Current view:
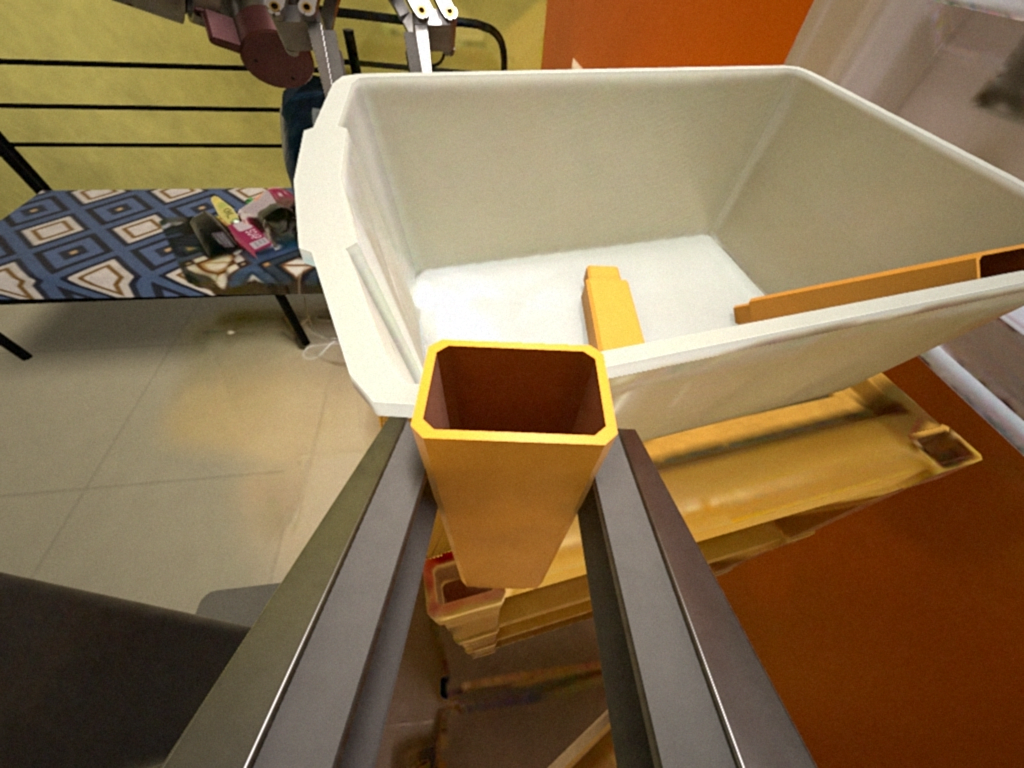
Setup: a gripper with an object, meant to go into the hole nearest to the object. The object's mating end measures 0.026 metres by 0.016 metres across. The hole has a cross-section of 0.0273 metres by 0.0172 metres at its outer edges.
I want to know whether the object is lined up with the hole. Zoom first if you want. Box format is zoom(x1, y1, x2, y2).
zoom(420, 430, 650, 660)
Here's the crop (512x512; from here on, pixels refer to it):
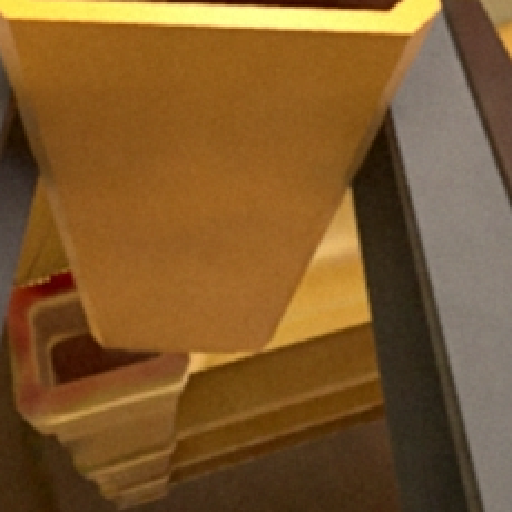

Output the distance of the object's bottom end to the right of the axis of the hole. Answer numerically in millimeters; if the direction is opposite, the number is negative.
18.0

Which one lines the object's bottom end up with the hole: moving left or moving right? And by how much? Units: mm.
Left, 18.0 mm

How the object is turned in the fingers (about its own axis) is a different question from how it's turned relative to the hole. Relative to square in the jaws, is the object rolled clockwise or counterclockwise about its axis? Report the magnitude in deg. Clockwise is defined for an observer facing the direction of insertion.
Counterclockwise, 1.0°

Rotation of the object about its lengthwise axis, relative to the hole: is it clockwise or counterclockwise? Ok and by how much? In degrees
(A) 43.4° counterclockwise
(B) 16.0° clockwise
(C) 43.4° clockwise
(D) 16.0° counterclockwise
B

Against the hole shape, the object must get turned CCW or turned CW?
CCW

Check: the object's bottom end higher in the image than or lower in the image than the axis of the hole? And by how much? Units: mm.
Higher, 3.4 mm

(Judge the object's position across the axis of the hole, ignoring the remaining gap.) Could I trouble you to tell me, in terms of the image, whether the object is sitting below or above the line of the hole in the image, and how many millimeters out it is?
Above, 3.4 mm

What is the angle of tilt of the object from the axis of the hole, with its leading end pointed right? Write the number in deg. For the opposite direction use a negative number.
0.5

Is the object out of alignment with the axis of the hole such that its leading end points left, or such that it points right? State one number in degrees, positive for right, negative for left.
0.5
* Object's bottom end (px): [182, 310]
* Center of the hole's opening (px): [96, 328]
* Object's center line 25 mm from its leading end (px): [184, 279]
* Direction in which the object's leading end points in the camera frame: [-0.04, 0.62, 0.78]

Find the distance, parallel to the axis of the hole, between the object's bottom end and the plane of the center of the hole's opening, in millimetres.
Can't tell exactly when looking along the axis: roughly 0 to 10 mm. A side view would help.
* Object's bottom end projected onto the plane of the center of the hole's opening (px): [182, 312]
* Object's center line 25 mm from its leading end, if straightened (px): [185, 280]
